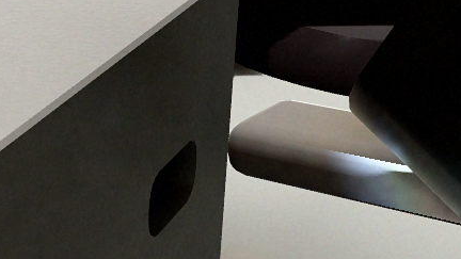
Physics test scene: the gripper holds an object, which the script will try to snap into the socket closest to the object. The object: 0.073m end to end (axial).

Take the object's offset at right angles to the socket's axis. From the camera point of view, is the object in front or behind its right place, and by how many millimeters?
Behind, 6.6 mm

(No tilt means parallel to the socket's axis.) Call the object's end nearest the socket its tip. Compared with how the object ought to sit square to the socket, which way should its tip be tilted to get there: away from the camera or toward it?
Toward it

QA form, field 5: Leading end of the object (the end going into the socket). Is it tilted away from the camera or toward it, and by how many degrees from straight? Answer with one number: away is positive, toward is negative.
14°

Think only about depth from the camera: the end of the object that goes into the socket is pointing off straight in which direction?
Away from the camera

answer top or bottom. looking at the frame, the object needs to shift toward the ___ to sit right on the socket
bottom

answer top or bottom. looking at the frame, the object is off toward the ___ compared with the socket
top

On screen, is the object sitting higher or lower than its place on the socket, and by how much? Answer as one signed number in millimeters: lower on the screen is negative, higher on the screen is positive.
+9.5 mm
